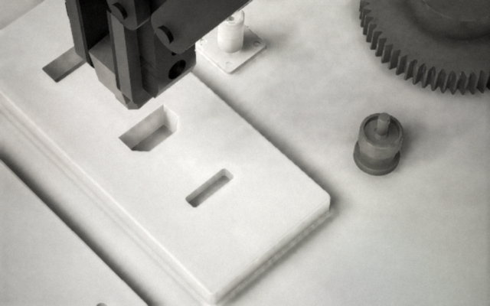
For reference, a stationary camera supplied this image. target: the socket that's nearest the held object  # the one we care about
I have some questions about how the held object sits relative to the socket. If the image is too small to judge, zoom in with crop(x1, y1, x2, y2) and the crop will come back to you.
crop(80, 40, 250, 210)
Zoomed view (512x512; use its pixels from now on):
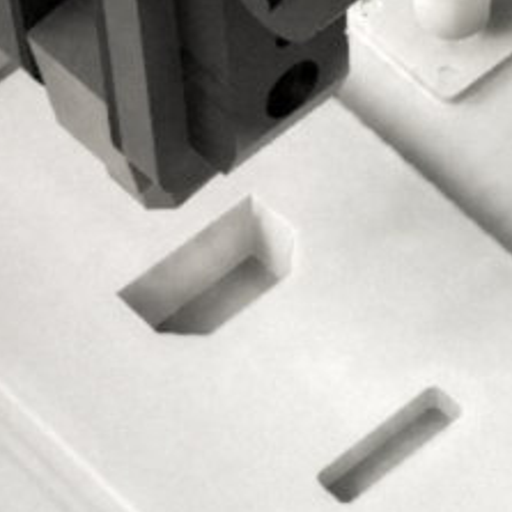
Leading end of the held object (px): x=196, y=145
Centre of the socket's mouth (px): x=216, y=271
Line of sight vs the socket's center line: 34°
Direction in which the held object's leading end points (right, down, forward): [0.11, 0.49, 0.86]
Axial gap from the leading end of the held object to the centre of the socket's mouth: 2.3 cm
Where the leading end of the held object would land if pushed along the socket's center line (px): x=201, y=278
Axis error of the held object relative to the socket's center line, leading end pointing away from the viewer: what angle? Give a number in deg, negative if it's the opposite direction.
3
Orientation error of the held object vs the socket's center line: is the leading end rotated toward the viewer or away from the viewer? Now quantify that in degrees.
3° away
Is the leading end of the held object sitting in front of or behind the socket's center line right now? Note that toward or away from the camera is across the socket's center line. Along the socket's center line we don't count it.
In front
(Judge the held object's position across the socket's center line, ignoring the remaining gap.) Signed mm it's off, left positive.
2 mm
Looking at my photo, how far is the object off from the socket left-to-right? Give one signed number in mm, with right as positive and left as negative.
-2 mm
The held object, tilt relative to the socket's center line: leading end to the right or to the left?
Right
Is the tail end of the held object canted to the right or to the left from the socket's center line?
Left
